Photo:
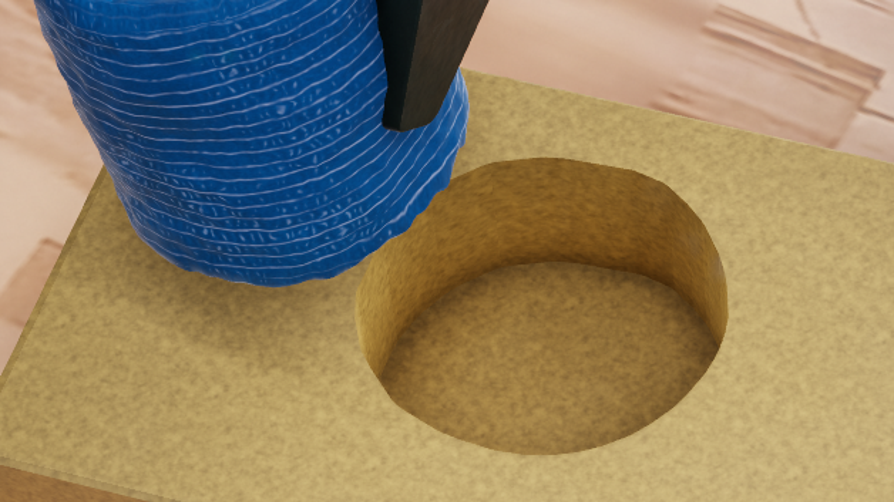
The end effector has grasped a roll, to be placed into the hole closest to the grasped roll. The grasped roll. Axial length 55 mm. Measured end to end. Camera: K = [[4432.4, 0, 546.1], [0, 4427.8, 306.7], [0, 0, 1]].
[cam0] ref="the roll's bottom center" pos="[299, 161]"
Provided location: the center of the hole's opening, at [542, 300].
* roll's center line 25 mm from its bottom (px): [251, 35]
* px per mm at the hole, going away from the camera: 5.8
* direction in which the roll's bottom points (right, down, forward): [0.21, 0.65, 0.73]
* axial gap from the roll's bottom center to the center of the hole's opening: 16.8 mm
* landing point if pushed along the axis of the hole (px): [312, 235]
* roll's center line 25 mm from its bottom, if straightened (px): [280, 45]
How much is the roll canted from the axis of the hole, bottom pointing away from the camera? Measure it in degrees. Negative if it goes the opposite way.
-7
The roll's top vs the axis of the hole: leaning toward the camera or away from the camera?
away
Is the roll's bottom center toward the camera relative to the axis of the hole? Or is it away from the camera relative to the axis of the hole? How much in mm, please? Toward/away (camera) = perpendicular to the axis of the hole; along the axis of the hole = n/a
away, 16.4 mm
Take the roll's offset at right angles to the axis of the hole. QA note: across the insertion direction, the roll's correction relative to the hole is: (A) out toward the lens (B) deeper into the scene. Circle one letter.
A
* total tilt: 11°
